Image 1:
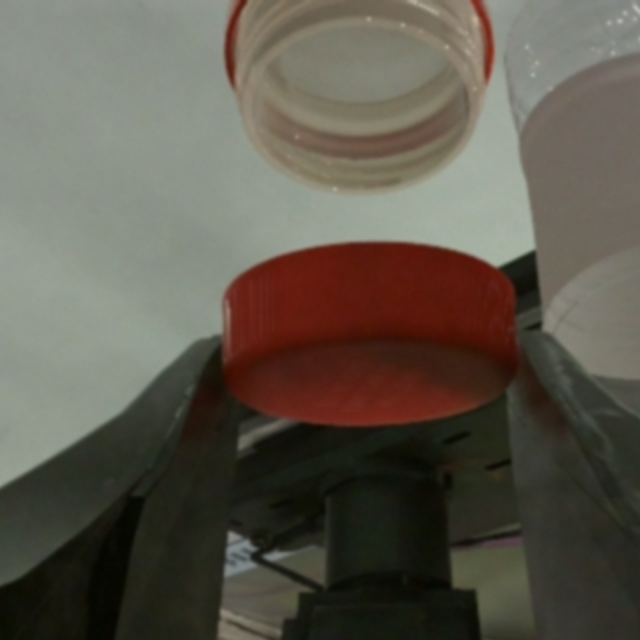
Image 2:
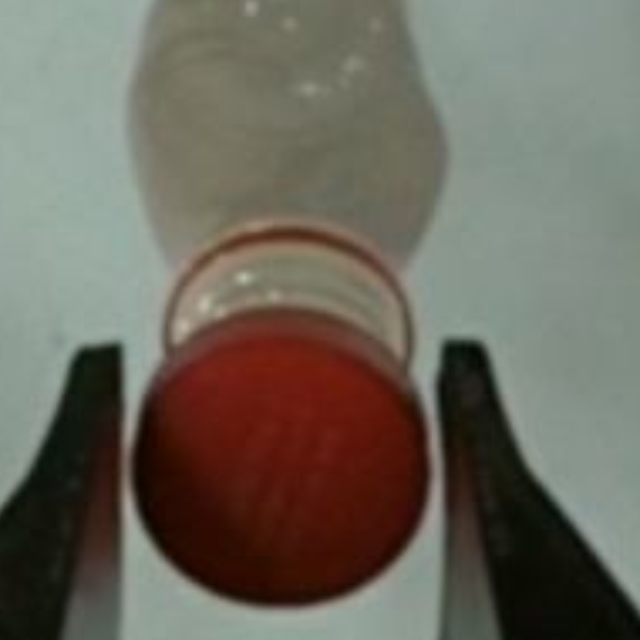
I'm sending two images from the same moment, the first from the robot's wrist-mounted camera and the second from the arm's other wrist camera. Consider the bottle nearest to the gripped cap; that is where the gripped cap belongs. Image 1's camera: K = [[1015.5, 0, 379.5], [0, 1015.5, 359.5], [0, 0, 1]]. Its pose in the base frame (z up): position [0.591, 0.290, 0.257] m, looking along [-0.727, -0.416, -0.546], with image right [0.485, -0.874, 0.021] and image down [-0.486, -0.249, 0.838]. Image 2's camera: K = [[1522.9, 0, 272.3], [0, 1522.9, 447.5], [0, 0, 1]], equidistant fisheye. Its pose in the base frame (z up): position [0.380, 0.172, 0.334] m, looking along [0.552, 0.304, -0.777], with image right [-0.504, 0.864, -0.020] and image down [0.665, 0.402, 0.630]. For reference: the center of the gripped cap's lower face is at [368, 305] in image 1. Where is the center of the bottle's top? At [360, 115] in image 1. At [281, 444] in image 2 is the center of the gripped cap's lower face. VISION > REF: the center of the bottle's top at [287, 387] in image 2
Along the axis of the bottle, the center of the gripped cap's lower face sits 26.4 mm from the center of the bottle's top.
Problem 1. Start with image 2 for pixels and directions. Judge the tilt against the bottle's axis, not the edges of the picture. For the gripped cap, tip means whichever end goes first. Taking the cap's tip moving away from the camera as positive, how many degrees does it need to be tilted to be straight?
-13°

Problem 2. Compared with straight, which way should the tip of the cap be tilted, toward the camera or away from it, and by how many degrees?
Toward the camera, 13°

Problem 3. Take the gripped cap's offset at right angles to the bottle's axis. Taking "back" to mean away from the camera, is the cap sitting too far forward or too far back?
too far forward

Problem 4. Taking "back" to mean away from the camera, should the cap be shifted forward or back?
back
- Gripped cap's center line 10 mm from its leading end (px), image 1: [370, 373]
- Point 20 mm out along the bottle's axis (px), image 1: [361, 221]
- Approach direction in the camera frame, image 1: [-0.02, -0.84, 0.55]
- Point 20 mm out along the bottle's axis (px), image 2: [285, 471]
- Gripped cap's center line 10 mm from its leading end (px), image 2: [280, 477]
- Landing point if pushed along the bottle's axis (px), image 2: [284, 332]
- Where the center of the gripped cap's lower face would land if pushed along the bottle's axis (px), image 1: [365, 165]

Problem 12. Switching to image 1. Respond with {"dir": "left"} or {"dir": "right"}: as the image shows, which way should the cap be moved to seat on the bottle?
{"dir": "left"}

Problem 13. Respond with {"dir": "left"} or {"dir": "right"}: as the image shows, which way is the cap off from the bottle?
{"dir": "right"}
